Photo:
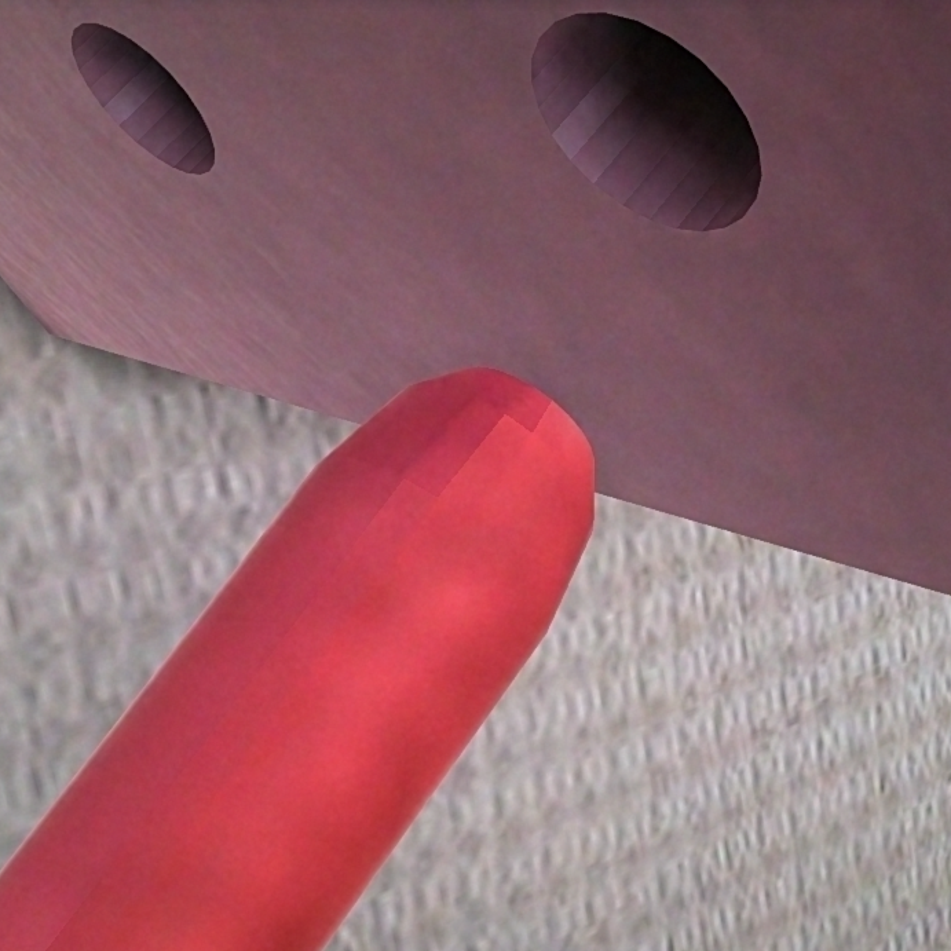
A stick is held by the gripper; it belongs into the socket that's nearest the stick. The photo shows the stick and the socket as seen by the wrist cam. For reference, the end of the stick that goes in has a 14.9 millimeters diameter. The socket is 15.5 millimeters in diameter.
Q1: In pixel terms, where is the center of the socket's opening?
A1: [642, 127]

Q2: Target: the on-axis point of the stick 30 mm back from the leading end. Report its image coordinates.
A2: [175, 879]

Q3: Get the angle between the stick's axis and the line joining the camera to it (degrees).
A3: 63°

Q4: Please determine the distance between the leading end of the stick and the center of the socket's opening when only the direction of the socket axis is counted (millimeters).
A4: 18.3 mm

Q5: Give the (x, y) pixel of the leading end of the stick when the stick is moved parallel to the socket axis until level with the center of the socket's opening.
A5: [704, 202]

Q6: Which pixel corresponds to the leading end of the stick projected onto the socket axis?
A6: [454, 349]

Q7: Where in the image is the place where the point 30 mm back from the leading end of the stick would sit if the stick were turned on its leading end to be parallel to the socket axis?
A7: [163, 872]

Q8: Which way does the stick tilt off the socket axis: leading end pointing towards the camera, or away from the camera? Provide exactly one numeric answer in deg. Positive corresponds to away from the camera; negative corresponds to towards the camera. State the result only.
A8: 3

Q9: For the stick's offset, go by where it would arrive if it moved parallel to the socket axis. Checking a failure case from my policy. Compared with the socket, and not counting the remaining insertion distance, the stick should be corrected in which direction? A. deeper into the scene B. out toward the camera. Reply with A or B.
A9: B

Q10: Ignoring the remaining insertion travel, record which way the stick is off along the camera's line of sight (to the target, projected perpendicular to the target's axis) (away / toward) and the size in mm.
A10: Away, 1.8 mm

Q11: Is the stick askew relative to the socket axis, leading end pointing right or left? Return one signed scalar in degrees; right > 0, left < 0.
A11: -1
